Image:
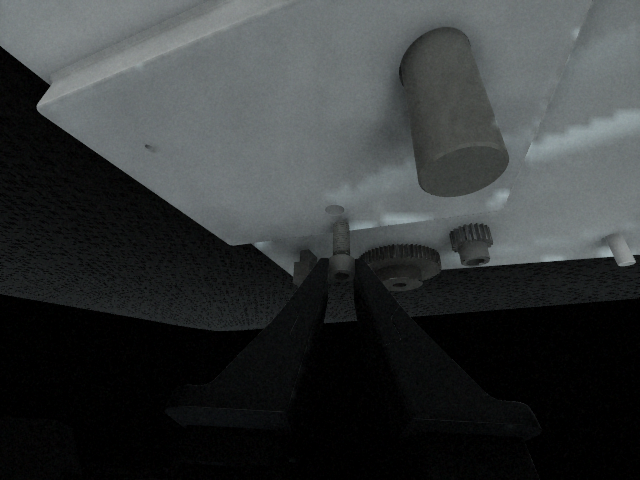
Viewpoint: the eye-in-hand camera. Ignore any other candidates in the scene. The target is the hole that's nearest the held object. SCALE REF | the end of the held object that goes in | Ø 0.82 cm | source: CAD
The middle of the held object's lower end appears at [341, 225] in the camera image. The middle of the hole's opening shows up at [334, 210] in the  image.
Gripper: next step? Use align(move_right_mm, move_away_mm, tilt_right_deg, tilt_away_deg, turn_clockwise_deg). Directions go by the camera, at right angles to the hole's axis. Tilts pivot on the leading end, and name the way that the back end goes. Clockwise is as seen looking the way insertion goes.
align(-3.3, -9.0, 0, 7, 0)
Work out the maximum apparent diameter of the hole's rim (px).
19 px
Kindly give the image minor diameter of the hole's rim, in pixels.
10 px
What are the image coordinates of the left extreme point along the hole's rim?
[325, 210]
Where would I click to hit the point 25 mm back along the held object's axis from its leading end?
[341, 270]
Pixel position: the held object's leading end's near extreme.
[341, 220]
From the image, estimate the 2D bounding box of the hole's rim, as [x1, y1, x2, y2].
[325, 205, 344, 215]
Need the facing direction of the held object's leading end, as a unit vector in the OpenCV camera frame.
[0.04, -0.84, 0.55]
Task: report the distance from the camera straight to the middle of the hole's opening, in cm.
13.4 cm
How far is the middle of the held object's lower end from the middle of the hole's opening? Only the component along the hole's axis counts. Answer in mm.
3.3 mm
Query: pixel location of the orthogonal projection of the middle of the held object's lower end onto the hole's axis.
[334, 216]
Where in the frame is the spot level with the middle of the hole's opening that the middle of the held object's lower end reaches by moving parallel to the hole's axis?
[341, 219]
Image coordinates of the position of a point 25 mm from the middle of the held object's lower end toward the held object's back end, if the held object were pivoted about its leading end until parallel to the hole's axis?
[341, 272]
